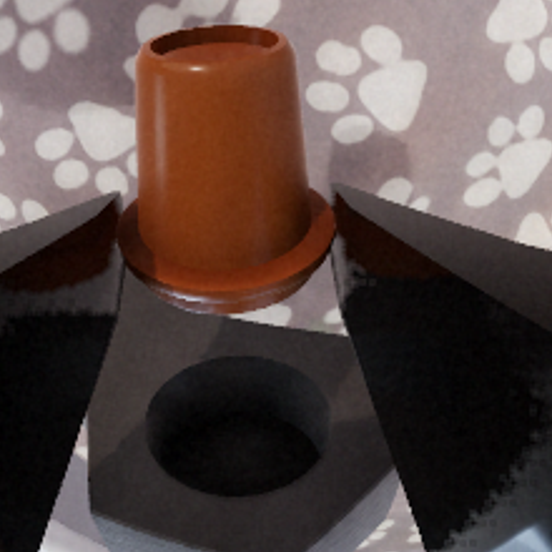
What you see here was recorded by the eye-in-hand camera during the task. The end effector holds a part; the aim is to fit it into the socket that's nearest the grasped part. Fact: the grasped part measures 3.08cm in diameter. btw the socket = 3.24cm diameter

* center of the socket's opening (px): [237, 420]
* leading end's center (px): [227, 256]
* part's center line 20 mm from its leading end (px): [219, 133]
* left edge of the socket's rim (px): [144, 421]
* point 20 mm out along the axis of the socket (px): [234, 347]

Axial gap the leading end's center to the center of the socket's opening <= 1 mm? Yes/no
no
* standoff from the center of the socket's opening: 34.4 mm
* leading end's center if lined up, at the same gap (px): [231, 278]
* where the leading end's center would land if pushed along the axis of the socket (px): [234, 398]
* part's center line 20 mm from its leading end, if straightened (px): [221, 134]

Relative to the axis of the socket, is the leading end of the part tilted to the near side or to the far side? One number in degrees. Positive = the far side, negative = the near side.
-1

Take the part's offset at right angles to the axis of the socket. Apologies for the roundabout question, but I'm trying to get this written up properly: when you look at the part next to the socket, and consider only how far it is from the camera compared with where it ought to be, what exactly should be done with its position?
Move it closer to the camera

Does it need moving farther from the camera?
No.

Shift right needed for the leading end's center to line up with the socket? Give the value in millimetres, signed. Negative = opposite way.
0.4

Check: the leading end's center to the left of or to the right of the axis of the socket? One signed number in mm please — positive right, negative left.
-0.4
